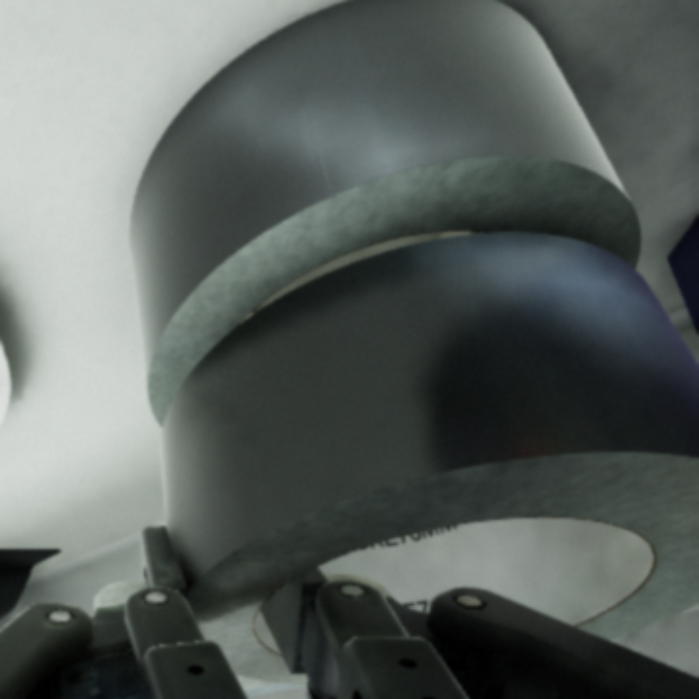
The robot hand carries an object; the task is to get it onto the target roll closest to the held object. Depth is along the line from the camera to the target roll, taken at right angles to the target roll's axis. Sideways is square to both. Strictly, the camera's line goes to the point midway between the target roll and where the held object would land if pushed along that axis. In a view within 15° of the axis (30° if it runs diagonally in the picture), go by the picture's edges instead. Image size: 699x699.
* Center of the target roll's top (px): (367, 360)
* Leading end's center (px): (381, 427)
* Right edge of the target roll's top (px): (640, 262)
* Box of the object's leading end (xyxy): [160, 230, 658, 537]
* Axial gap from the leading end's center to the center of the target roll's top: 0.0121 m
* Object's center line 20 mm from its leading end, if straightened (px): (401, 497)
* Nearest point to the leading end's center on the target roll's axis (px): (379, 401)
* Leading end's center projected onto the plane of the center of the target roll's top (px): (370, 389)
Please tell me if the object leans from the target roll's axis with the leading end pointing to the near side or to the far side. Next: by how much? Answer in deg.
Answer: 7° to the far side
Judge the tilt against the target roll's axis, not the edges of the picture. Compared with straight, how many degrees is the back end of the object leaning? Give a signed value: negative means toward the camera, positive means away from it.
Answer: -7°
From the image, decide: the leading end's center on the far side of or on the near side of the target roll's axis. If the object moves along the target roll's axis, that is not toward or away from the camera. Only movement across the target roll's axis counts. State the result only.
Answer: Far side
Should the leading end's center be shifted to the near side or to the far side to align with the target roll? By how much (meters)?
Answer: 0.0134 m to the near side
